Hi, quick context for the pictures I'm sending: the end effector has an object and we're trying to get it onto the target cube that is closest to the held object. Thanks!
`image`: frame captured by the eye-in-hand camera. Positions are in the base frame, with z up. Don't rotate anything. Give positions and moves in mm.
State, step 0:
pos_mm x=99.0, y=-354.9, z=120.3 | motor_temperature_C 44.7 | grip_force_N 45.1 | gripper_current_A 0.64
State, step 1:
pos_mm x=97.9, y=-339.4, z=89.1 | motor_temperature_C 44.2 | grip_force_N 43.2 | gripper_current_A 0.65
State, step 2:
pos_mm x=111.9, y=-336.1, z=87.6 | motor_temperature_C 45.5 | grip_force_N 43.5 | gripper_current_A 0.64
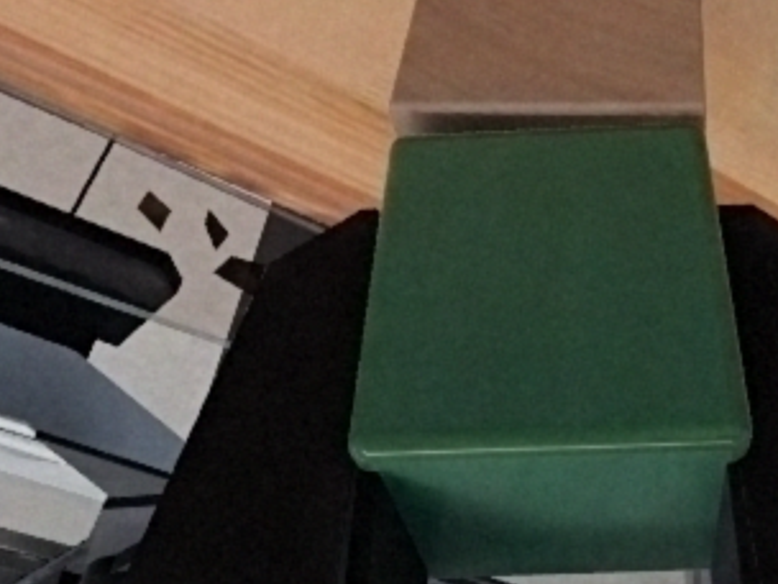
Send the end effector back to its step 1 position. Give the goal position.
x=97.9, y=-339.4, z=89.1
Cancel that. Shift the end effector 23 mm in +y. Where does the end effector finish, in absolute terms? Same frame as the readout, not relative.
x=111.9, y=-313.1, z=87.6
